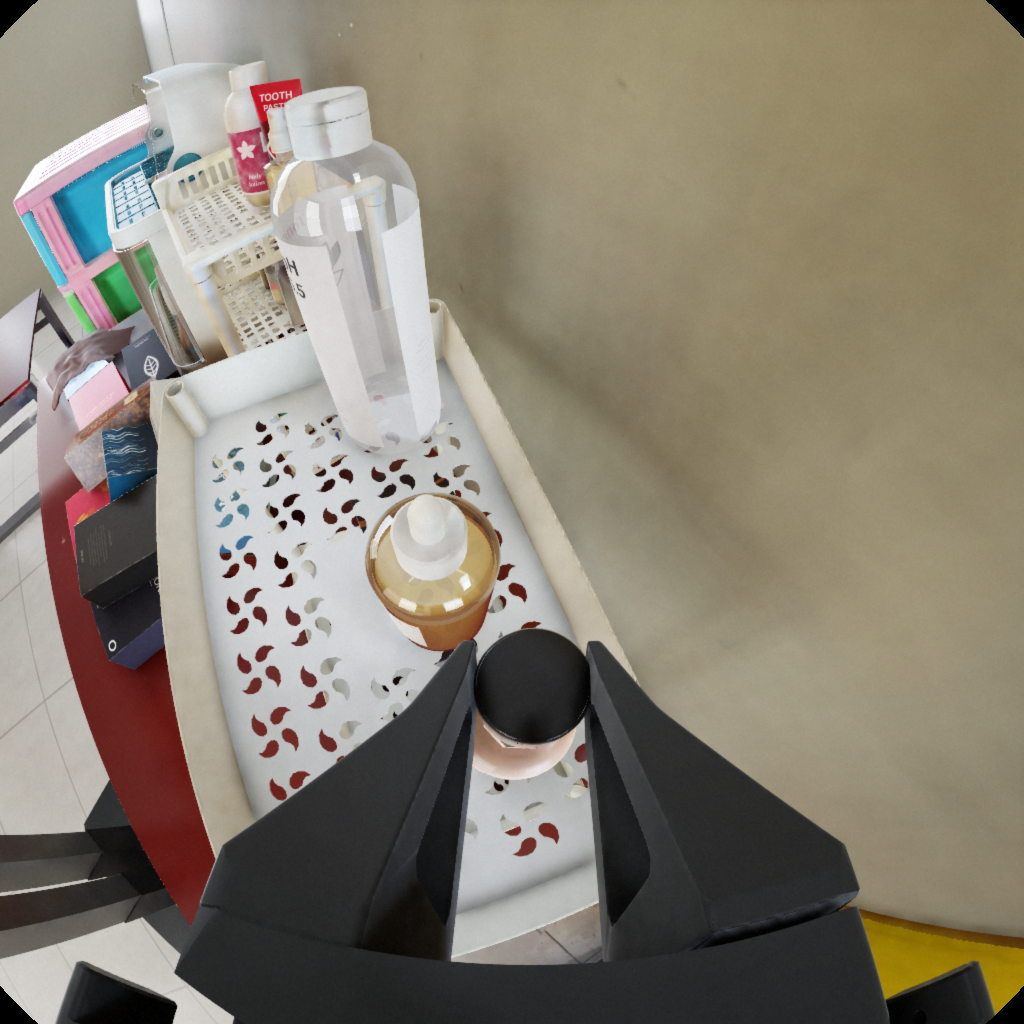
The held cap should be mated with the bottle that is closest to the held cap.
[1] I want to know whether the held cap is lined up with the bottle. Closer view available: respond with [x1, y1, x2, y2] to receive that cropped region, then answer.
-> [460, 620, 630, 790]
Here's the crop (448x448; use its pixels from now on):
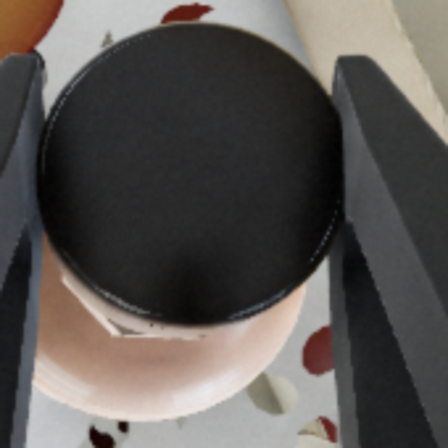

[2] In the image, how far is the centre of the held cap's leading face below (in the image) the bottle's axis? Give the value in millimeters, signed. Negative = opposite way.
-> -3.0

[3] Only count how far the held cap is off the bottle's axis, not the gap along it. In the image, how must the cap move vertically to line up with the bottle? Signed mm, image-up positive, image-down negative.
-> -3.0 mm

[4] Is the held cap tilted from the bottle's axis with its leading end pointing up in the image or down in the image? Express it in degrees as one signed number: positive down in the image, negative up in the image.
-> 1.8
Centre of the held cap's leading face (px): (180, 203)
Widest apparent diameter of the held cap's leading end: 275 px
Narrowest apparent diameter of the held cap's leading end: 263 px
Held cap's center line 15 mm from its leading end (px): (181, 181)
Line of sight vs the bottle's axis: 7.0 degrees
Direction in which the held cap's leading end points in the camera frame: [0.02, 0.49, 0.87]

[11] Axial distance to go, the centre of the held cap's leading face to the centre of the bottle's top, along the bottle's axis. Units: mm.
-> Hard to tell when looking along the axis: probably 2 to 16 mm. A look from the side would help.
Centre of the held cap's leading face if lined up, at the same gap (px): (174, 233)
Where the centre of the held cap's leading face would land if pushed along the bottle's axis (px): (172, 210)
